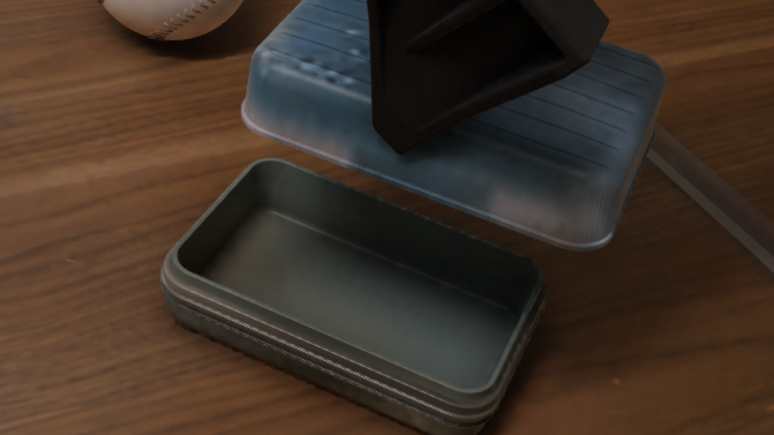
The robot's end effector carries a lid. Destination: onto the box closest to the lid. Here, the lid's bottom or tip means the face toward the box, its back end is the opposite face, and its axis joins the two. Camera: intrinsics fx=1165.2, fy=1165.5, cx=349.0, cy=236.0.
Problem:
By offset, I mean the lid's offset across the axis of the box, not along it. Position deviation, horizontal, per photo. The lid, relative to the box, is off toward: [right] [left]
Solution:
Right
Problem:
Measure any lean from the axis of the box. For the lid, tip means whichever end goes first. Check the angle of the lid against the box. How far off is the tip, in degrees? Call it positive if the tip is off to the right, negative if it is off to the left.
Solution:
+2°
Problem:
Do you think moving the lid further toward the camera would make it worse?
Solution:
No
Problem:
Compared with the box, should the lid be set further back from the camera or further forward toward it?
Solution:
Further forward
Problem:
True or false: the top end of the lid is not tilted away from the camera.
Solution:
True
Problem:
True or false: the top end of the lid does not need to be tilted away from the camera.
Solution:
False
